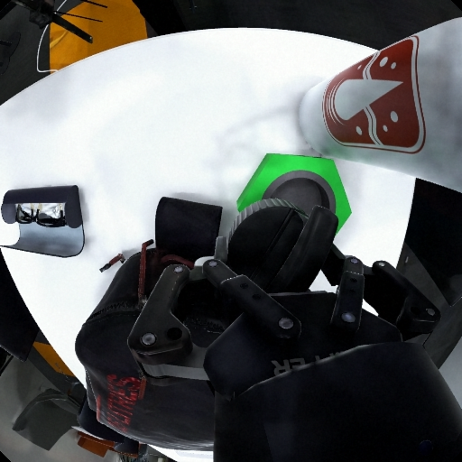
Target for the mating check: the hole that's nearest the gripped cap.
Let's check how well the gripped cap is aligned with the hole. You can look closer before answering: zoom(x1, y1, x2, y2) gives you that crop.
zoom(160, 150, 370, 360)
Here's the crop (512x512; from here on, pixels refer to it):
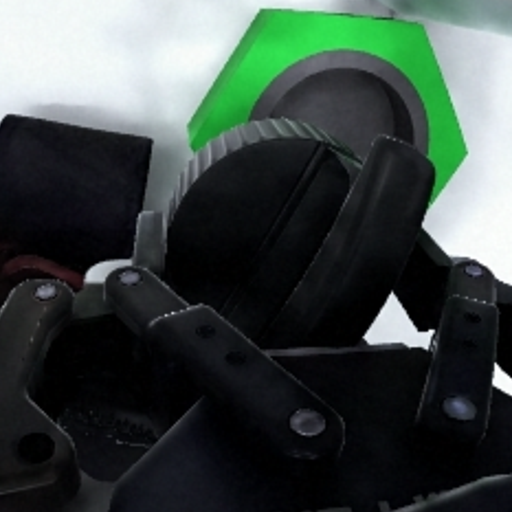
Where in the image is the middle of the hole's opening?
[340, 148]
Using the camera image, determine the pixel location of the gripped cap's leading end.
[271, 217]
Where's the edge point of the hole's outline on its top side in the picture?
[347, 67]
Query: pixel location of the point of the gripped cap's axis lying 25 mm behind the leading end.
[285, 254]
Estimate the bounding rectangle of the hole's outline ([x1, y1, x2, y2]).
[261, 68, 414, 222]
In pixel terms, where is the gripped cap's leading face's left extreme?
[168, 217]
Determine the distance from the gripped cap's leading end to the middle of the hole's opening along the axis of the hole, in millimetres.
52.8
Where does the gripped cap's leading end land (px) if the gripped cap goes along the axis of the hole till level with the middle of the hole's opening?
[249, 165]
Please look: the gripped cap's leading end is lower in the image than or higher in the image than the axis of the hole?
lower
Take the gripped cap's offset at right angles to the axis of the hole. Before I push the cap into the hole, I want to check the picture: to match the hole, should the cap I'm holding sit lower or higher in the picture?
higher
